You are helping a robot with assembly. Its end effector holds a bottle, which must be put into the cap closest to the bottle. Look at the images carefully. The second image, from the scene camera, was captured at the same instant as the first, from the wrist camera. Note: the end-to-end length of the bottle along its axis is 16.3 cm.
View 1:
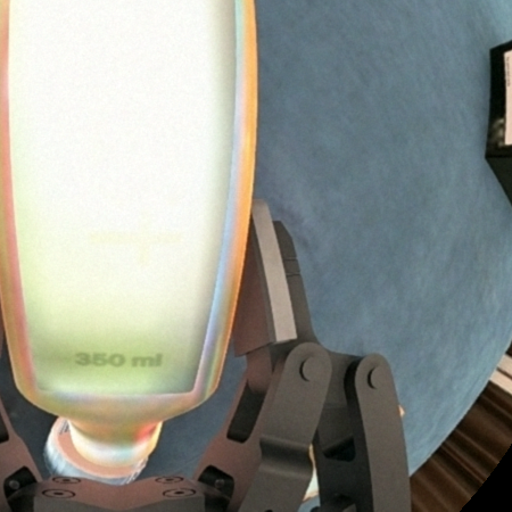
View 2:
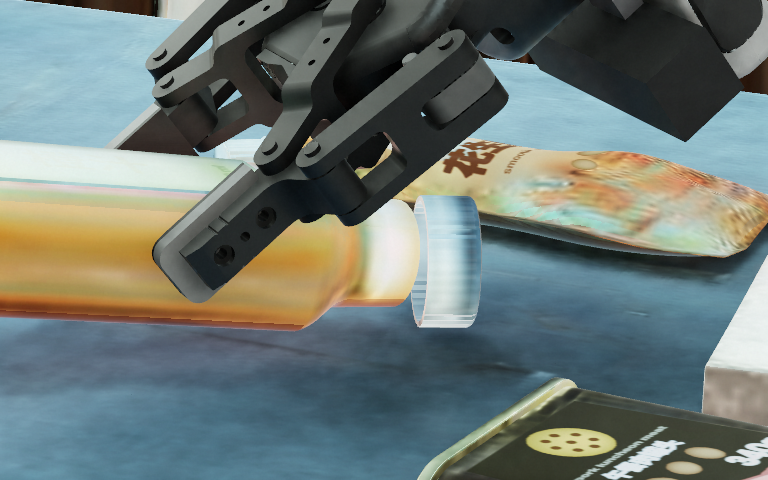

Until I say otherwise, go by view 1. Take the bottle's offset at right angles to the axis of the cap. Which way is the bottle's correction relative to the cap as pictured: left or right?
Left
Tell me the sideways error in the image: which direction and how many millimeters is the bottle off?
Right, 3.1 mm
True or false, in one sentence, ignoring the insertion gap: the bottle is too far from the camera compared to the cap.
False, it is not too far from the camera.
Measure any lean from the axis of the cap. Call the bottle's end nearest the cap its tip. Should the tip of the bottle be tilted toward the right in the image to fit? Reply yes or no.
no
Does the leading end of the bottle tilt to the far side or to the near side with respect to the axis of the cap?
Far side
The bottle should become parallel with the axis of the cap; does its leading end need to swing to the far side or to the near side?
Near side
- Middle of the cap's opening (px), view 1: [101, 440]
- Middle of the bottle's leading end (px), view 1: [114, 433]
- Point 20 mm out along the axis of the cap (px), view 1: [119, 408]
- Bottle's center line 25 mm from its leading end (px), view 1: [116, 393]
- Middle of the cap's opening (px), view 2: [419, 261]
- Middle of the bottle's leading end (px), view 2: [394, 253]
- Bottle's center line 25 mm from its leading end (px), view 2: [321, 248]
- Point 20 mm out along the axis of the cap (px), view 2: [354, 260]
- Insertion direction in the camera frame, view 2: [0.99, 0.01, 0.13]
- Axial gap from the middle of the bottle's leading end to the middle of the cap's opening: 7.5 mm
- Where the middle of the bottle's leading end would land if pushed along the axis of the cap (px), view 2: [418, 253]
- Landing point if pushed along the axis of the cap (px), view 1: [108, 444]
